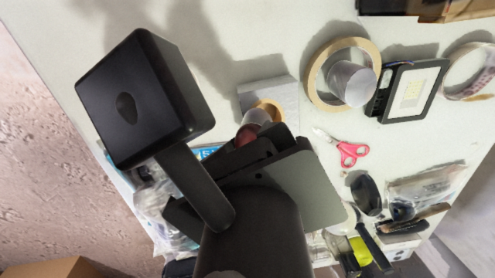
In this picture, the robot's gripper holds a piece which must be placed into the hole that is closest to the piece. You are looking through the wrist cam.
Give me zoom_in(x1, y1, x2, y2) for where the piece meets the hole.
zoom_in(230, 80, 330, 180)
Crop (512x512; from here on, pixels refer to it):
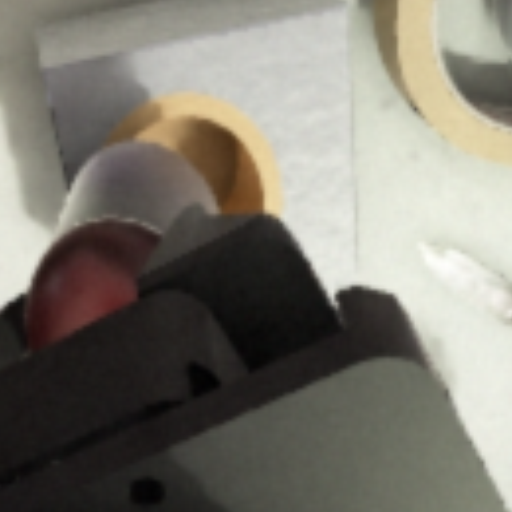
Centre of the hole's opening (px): (186, 207)
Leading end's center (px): (143, 238)
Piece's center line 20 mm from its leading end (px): (137, 264)
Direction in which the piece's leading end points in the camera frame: [0.12, -0.36, 0.93]
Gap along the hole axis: 15 mm
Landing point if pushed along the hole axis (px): (135, 210)
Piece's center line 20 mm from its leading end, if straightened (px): (155, 279)
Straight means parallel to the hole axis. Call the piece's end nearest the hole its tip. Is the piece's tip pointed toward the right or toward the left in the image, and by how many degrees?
Toward the right, 8.2°
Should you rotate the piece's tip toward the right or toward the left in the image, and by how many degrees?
Toward the left, 8.2°
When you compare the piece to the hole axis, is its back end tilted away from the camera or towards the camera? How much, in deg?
14.5° towards
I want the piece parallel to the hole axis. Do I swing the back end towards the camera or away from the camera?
Away
